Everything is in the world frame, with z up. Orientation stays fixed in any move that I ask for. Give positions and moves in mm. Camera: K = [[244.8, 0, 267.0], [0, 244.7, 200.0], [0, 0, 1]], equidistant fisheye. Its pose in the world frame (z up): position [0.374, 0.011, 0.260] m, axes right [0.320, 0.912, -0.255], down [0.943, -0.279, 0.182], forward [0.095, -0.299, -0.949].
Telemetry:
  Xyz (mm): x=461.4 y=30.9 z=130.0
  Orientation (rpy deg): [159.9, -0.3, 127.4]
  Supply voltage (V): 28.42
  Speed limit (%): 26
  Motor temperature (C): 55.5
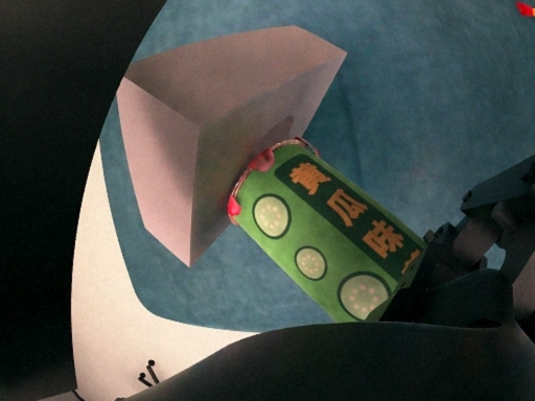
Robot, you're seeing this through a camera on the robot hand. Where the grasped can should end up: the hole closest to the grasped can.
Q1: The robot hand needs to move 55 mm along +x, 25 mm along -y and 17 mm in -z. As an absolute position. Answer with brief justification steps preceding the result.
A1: Now at x=461.4 y=30.9 z=130.0
Move by x=55.0 y=-25.0 z=-17.0
x: 461.4 + 55.0 = 516.4
y: 30.9 - 25.0 = 5.9
z: 130.0 - 17.0 = 113.0
So: x=516.4 y=5.9 z=113.0
